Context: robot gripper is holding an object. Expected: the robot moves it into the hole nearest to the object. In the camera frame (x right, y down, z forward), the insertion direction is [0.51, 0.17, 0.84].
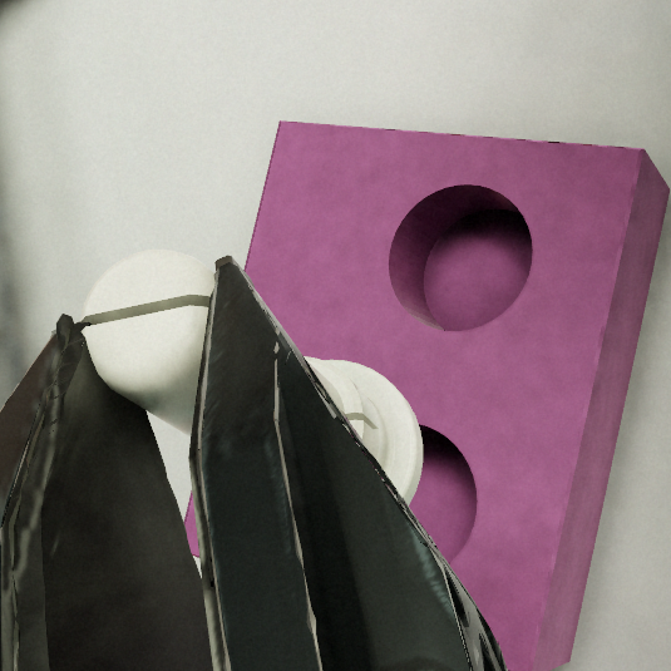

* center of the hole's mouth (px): (403,498)
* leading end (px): (333,460)
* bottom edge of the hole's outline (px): (399,577)
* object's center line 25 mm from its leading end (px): (267,410)
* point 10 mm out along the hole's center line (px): (383,498)
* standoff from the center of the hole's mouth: 62 mm
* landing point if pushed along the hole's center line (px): (475,475)

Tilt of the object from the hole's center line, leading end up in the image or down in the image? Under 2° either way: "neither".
down

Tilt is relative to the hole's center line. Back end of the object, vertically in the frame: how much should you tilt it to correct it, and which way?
12.0°, down

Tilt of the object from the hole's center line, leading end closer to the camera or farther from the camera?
farther

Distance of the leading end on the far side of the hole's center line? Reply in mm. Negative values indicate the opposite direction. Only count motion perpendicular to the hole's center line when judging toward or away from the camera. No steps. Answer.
-15
